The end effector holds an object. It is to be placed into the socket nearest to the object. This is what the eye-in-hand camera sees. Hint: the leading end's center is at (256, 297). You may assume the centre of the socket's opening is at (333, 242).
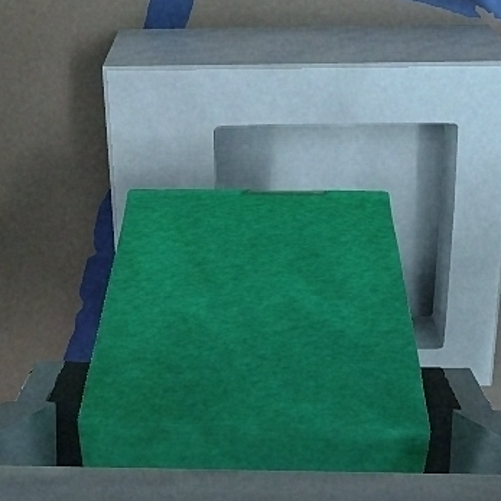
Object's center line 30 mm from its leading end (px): (260, 429)
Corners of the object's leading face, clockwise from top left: (126, 188), (392, 189), (368, 390), (141, 388)
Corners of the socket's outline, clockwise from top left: (211, 125), (460, 121), (443, 349), (217, 351)
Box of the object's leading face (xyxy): [126, 188, 392, 390]
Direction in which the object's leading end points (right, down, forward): [0.01, -0.52, 0.85]
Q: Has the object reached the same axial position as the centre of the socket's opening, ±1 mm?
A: No
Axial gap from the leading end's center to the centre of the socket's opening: 27 mm
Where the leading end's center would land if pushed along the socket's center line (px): (254, 229)
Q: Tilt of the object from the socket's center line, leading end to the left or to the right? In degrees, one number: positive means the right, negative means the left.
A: 1
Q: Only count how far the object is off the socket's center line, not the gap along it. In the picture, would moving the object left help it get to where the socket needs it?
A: No
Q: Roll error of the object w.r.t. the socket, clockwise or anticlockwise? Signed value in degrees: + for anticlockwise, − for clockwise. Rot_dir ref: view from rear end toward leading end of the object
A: -1
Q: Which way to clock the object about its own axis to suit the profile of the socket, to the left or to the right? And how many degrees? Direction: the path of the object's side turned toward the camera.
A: Left, 1°
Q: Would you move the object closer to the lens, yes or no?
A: No
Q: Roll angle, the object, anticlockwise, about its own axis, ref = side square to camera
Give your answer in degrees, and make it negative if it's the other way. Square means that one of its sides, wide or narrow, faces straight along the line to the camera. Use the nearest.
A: -2
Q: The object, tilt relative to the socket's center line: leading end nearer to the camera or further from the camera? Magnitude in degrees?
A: Nearer, 11°
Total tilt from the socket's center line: 11°
